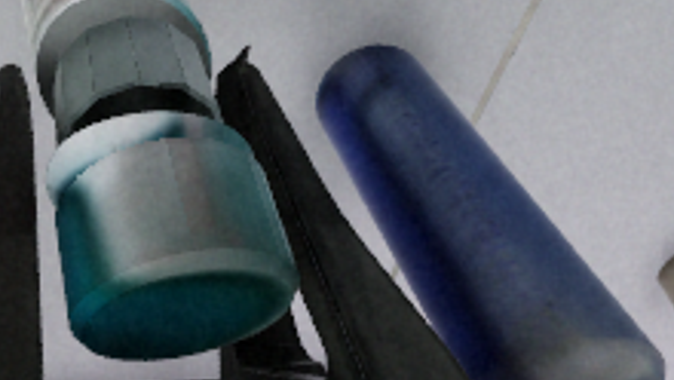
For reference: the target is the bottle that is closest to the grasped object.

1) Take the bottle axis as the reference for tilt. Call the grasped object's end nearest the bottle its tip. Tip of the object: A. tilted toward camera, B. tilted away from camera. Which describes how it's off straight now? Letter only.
A
